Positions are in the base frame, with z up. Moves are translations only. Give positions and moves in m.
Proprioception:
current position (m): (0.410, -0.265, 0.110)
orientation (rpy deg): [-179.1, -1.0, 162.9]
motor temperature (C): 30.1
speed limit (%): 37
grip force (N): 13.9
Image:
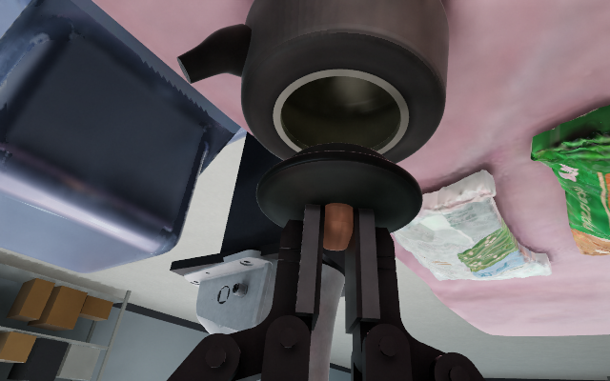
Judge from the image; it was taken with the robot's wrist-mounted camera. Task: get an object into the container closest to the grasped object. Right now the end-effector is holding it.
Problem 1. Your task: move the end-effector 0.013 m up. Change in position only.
(0.000, 0.000, 0.013)
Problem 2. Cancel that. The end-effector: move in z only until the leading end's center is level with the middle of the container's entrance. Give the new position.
(0.410, -0.265, 0.080)
